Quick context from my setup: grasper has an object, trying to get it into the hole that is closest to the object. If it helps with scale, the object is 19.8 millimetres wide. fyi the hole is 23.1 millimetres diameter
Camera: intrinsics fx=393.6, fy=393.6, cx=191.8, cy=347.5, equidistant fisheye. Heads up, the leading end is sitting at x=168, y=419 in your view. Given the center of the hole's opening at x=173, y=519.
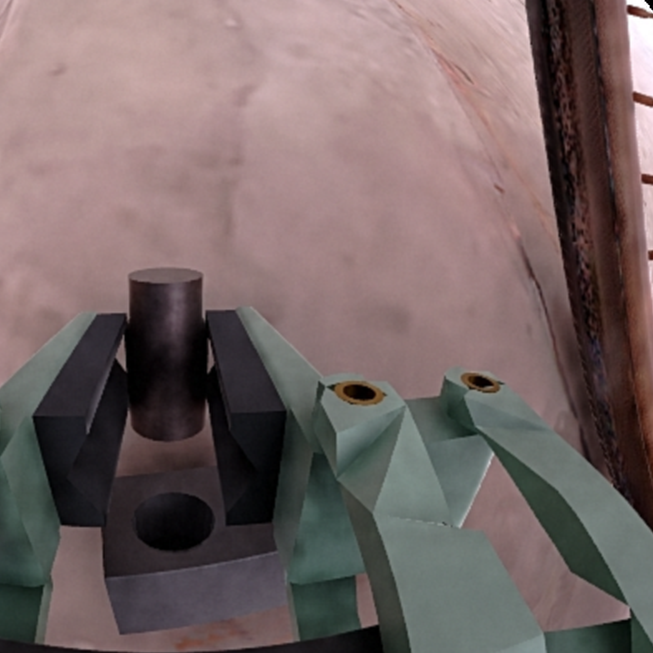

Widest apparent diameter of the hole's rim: 84 px
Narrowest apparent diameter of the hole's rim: 59 px
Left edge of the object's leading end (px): x=130, y=420
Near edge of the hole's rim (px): x=174, y=551
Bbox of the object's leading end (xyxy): [130, 400, 206, 441]
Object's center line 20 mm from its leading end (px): x=166, y=348
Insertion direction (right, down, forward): [0.00, 0.93, 0.36]
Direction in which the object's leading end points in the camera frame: [-0.01, 0.92, 0.38]
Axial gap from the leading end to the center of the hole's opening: 27.5 mm
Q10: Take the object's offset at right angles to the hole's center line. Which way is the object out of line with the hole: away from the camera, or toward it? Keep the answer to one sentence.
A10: It is out of line away from the camera.
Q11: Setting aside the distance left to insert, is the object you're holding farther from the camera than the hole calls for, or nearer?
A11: Farther
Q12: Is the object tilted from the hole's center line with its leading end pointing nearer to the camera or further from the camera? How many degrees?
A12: Further, 1 deg
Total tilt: 1 deg
